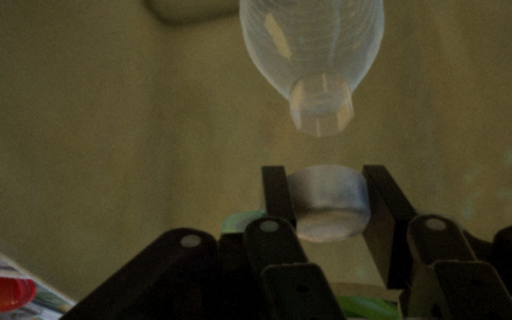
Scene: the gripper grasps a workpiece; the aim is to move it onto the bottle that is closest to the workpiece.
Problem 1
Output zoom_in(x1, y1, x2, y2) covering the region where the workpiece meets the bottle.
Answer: zoom_in(240, 0, 500, 260)
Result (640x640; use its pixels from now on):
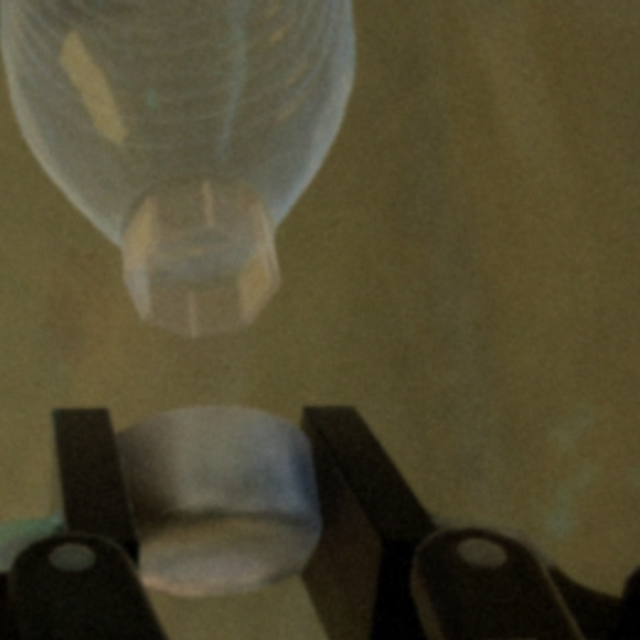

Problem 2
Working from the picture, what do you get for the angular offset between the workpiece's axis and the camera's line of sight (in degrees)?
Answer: 62

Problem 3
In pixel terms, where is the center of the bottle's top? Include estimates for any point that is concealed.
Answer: [202, 283]

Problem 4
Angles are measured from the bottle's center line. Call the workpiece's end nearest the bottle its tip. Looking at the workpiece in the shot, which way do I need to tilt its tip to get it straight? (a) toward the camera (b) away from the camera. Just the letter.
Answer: b

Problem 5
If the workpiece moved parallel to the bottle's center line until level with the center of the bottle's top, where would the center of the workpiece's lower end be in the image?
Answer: [185, 273]

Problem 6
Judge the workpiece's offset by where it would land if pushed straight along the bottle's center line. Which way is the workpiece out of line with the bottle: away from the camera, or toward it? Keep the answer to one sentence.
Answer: It is out of line toward the camera.

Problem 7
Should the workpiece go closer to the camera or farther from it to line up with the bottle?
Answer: Farther

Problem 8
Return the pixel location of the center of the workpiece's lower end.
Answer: [202, 456]

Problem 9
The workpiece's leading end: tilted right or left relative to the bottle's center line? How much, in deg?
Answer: 0°

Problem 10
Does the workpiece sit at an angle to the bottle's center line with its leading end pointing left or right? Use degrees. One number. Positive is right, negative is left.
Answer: 0

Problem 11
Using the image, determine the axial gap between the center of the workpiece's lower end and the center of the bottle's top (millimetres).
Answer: 35.3
